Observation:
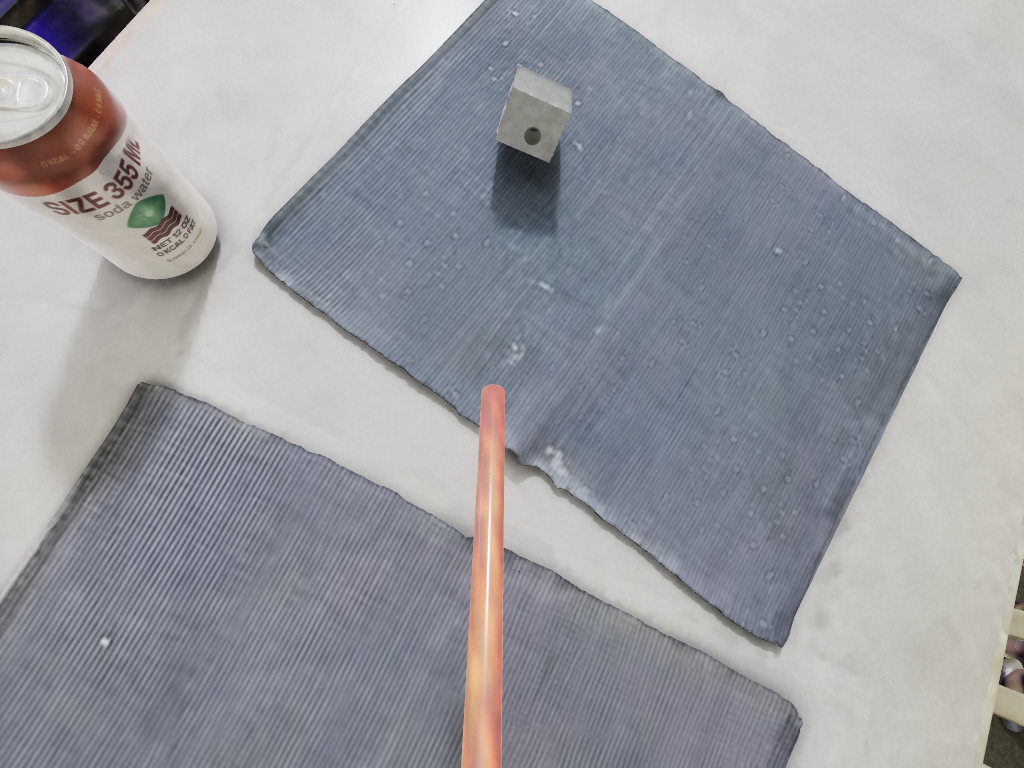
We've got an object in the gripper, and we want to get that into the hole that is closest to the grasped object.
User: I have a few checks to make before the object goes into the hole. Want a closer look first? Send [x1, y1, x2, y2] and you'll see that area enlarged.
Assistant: [220, 10, 730, 520]
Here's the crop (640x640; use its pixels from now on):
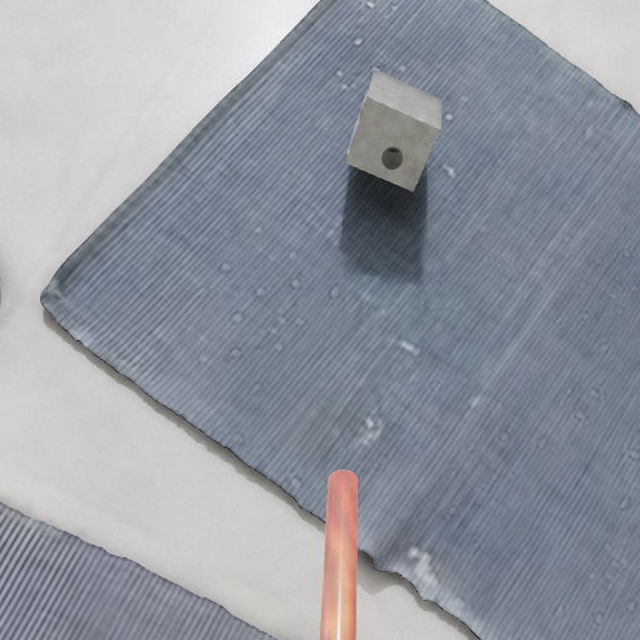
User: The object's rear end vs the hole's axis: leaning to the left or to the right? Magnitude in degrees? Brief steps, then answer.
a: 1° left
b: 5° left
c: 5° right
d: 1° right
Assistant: Leading end at [343, 478]
30 mm back along its center line: [340, 567]
If it were straight, that would be at [329, 568]
The difference has a component of 10.5 px to the right
At about 3.88 px/mm, that's 10.5 / 3.88 = 2.7 mm
Its rear end leans asin(2.7 / 30) = 5° that way, so its leading end points to the left
Answer: c
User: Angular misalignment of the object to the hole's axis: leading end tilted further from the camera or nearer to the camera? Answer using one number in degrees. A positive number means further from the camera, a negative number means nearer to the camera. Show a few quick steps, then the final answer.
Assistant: Leading end at [343, 478]
30 mm back along its center line: [340, 567]
If it were straight, that would be at [329, 568]
The difference has a component of 2.5 px nearer to the camera
At about 1.97 px/mm, that's 2.5 / 1.97 = 1.3 mm
Its rear end leans asin(1.3 / 30) = 2° that way, so its leading end points further from the camera
Answer: +2
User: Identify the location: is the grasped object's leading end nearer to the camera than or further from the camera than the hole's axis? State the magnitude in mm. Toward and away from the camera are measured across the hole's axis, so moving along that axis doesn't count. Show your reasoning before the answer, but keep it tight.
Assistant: Leading end at [343, 478], hole at [392, 158]
Gap along the axis ≈ 213.6 mm
Pushed straight in, it lands at [391, 164]
Its miss has a component of 5.7 px further from the camera
Scale that way ≈ 2.0 px/mm
Offset = 5.7 / 2.0 = 2.8 mm
Answer: Further, 2.8 mm
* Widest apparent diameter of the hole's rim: 23 px
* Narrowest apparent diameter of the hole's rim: 22 px
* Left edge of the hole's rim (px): [381, 156]
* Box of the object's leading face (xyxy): [328, 469, 357, 488]
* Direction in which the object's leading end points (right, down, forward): [0.00, -0.75, 0.67]
